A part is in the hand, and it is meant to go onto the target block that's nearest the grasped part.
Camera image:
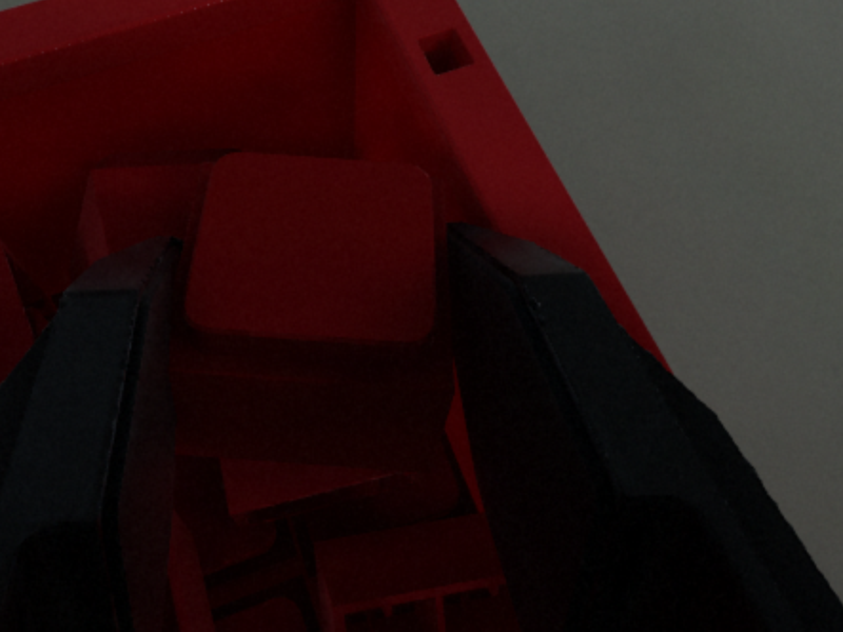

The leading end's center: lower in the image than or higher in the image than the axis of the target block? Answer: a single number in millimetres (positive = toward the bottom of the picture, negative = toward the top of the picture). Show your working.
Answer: Leading end at (310, 353), target block at (315, 428)
Gap along the axis ≈ 24.9 mm
Pushed straight on, it lands at (316, 404)
Its miss has a component of 23.5 px toward the top of the picture
Scale that way ≈ 6.41 px/mm
Offset = 23.5 / 6.41 = 3.7 mm
=> -3.7

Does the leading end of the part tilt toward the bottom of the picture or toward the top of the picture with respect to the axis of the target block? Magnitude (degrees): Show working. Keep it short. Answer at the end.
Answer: Leading end at (310, 353)
20 mm back along its center line: (314, 256)
If it were straight, that would be at (303, 294)
The difference has a component of 39.5 px toward the top of the picture
At about 8.22 px/mm, that's 39.5 / 8.22 = 4.8 mm
Its tail end leans asin(4.8 / 20) = 14° that way, so its leading end points toward the bottom of the picture
=> 14° down

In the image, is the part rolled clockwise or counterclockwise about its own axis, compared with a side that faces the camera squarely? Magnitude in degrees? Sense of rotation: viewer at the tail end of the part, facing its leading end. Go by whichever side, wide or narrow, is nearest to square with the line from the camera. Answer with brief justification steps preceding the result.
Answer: Across its leading end, its midline runs from (193, 344) to (427, 361)
Square to the camera, that would run from (192, 347) to (427, 358)
So it's rolled about 2° clockwise
=> 2° clockwise

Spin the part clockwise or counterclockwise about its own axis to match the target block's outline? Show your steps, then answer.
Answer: Across its leading end, its midline runs from (193, 344) to (427, 361)
Matched to the target block, that would run from (192, 375) to (422, 332)
So it's rolled about 17° clockwise
=> counterclockwise

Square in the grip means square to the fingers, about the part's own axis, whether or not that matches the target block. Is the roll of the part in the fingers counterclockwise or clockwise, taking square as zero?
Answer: clockwise

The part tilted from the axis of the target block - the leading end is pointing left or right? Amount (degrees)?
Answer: 4° left

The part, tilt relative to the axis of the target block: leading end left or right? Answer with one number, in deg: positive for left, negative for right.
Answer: 4
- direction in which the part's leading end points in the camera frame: [-0.04, 0.68, 0.73]
